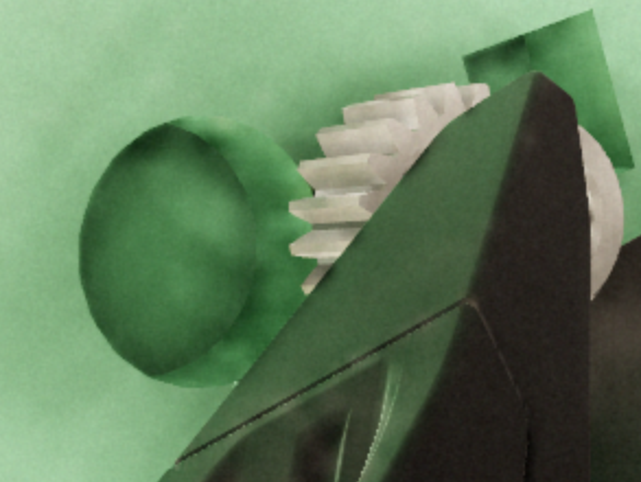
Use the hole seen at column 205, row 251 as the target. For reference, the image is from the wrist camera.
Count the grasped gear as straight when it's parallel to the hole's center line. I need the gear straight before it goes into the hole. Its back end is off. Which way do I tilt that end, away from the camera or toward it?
Toward the camera.
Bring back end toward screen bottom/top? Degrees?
Toward screen bottom, 3°
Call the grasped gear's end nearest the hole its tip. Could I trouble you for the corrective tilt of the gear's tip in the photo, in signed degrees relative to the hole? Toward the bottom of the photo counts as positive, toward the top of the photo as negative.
-3°
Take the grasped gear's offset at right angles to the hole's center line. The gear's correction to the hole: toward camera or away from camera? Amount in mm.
Toward camera, 14.0 mm.
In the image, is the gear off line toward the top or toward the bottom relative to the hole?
Toward the top
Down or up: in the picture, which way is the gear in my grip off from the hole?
up
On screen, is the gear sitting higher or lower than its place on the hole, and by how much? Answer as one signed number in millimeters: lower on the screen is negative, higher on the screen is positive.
+2.8 mm
